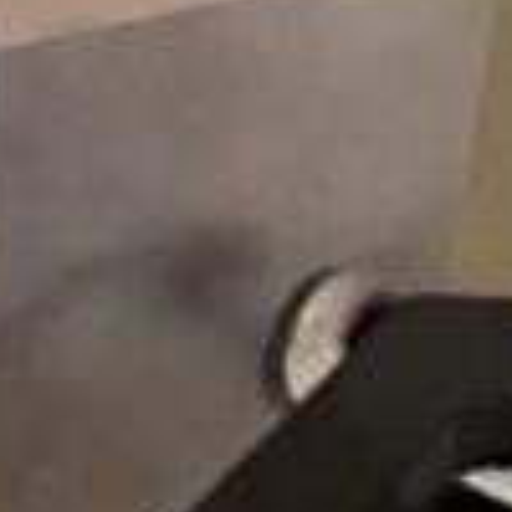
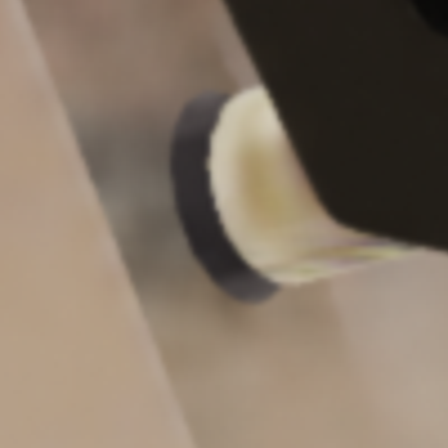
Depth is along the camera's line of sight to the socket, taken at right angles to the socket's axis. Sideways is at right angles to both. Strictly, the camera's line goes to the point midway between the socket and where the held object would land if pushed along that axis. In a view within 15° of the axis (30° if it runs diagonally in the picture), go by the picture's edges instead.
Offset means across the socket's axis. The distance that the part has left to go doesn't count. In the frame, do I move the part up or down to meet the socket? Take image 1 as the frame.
down
